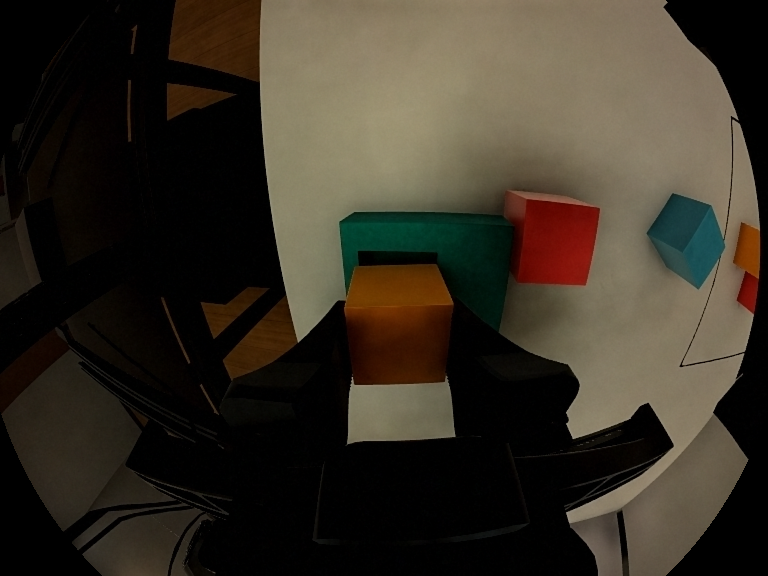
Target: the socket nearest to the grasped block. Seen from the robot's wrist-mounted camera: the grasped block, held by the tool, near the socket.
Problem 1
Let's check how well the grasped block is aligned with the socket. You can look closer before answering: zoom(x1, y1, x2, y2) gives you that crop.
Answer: zoom(310, 210, 470, 370)
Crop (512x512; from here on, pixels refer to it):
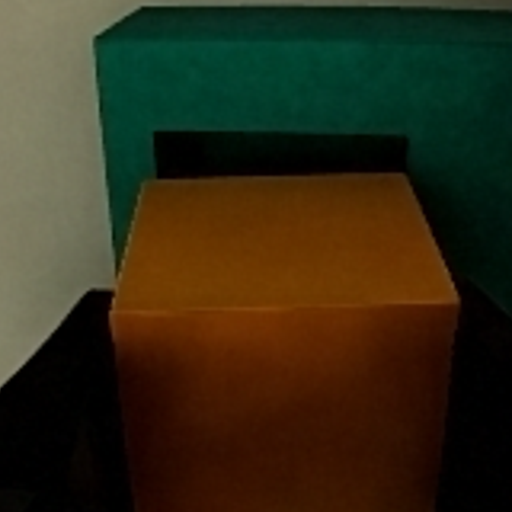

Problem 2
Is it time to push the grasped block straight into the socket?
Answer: No. Tilt the grasped block's tail end 9 degrees to the left, pivoting on its leading end. Move the grasped block 1.3 mm to the left and 3.6 mm nearer to the camera. Then slide it straight in.

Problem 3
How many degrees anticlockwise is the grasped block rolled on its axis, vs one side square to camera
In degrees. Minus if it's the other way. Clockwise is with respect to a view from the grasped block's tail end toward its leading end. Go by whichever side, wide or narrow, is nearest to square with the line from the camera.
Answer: -2

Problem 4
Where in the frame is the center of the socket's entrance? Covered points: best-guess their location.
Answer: [281, 249]

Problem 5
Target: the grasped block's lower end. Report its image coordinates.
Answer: [277, 290]

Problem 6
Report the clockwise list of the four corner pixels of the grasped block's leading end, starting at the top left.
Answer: [142, 178], [407, 171], [395, 387], [162, 393]

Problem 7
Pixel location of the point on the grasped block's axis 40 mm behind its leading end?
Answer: [287, 448]

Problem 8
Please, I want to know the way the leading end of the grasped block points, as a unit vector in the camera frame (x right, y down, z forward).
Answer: [0.01, -0.45, 0.90]

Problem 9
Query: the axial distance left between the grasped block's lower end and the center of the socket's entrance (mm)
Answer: 7.2 mm

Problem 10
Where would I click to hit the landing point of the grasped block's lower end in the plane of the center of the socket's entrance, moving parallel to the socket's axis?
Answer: [283, 269]
